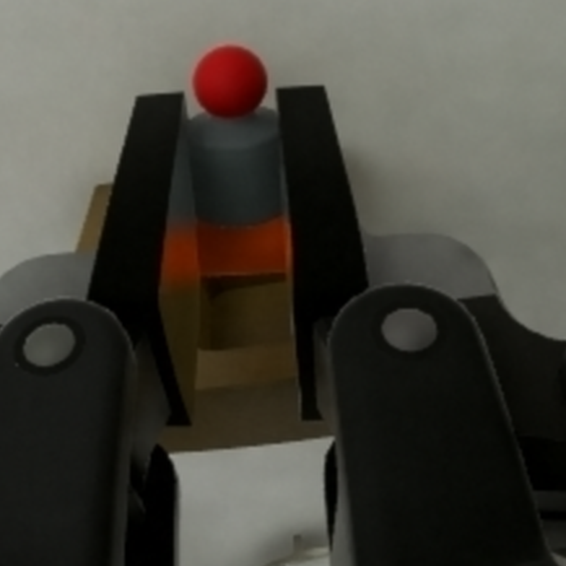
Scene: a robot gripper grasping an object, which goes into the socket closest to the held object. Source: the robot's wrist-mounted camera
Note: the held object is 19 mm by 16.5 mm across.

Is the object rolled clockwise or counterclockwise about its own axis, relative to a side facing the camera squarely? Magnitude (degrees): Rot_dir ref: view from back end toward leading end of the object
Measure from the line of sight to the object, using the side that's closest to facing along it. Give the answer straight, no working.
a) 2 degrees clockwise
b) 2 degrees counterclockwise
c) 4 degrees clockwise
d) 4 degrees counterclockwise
c

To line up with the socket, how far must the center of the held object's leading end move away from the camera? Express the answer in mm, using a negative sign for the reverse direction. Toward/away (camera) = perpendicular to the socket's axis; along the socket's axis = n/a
+5.3

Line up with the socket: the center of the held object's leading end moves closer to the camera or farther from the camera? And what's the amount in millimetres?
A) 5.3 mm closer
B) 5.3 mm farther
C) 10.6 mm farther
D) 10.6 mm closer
B

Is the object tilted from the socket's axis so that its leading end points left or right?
Left

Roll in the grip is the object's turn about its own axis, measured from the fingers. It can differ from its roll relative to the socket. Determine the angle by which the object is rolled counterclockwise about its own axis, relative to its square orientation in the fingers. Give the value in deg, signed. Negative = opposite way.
-1

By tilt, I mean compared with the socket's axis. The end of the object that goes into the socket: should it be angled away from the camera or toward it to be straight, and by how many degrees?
Away from the camera, 5°

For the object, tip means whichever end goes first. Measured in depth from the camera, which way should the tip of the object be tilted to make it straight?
Away from the camera
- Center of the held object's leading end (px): (244, 243)
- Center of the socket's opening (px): (253, 290)
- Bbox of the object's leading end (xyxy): [189, 207, 298, 283]
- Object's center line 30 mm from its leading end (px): (226, 53)
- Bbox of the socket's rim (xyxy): [189, 233, 323, 354]
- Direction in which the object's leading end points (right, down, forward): [0.06, 0.88, 0.47]
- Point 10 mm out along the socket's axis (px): (241, 250)
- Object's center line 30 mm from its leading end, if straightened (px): (194, 67)
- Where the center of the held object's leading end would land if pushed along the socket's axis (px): (264, 310)
